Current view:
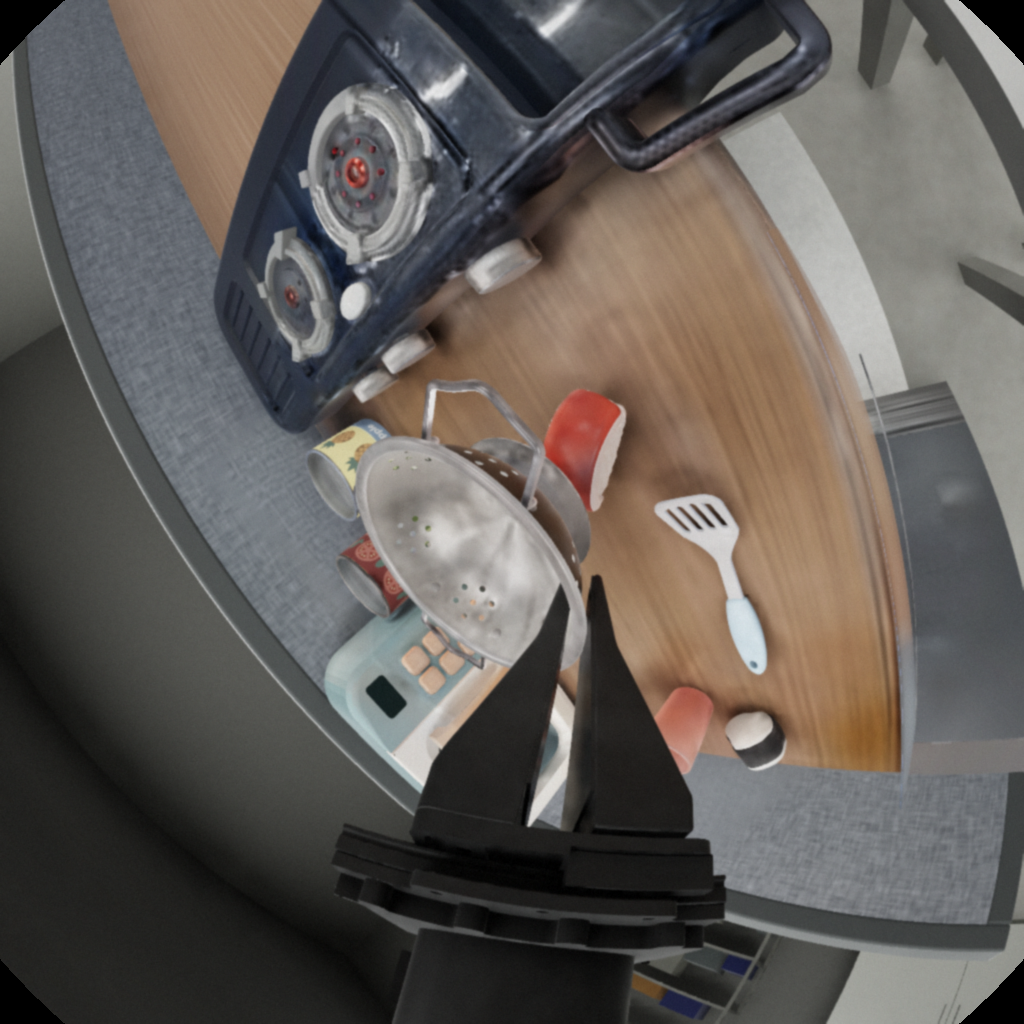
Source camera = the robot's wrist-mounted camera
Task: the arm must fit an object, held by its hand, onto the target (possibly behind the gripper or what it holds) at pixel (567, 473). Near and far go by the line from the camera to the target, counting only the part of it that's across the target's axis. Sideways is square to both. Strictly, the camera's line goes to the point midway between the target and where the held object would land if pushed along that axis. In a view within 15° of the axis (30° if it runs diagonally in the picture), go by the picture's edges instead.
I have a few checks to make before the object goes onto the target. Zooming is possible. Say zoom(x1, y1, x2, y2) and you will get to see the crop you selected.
zoom(380, 410, 600, 630)
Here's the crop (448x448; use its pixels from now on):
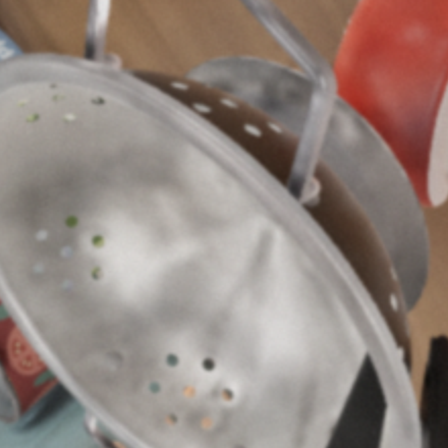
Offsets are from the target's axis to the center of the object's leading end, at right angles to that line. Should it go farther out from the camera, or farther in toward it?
Farther out from the camera, 4.6 mm.
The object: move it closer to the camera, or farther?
Farther
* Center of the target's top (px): (381,129)
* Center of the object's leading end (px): (288,201)
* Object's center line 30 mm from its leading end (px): (185,299)
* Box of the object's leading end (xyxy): [164, 55, 431, 329]
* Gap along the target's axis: 35.1 mm
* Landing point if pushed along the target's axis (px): (384,110)
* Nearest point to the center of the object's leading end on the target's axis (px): (286,221)
